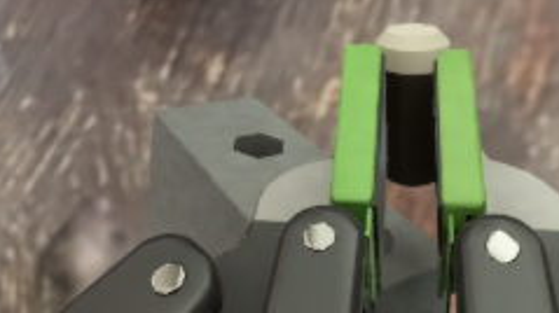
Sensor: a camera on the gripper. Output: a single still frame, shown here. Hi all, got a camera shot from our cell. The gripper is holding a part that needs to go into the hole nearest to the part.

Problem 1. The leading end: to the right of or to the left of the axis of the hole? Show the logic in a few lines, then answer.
Leading end at [412, 175], hole at [358, 237]
Gap along the axis ≈ 18.1 mm
Pushed straight in, it lands at [399, 256]
Its miss has a component of 43.6 px right
Scale that way ≈ 4.84 px/mm
Offset = 43.6 / 4.84 = 9.0 mm
Final answer: Right

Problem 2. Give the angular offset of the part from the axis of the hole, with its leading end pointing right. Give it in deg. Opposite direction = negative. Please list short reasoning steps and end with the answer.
Leading end at [412, 175]
20 mm back along its center line: [412, 78]
If it were straight, that would be at [427, 80]
The difference has a component of 14.9 px left
At about 5.2 px/mm, that's 14.9 / 5.2 = 2.9 mm
Its back end leans asin(2.9 / 20) = 8° that way, so its leading end points right
Final answer: 8

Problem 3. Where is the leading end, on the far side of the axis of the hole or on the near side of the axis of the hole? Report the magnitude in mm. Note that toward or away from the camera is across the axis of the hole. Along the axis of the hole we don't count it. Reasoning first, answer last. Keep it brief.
Leading end at [412, 175], hole at [358, 237]
Gap along the axis ≈ 18.1 mm
Pushed straight in, it lands at [399, 256]
Its miss has a component of 11.2 px to the near side
Scale that way ≈ 2.86 px/mm
Offset = 11.2 / 2.86 = 3.9 mm
Final answer: Near side, 3.9 mm

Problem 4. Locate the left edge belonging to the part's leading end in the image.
[378, 173]

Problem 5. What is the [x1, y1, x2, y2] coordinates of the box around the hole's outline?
[323, 216, 394, 260]

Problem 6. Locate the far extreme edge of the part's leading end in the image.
[413, 160]

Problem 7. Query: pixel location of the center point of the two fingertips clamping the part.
[410, 87]

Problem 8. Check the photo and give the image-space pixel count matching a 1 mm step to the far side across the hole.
2.8

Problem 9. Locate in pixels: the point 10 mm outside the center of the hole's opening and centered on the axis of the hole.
[364, 194]
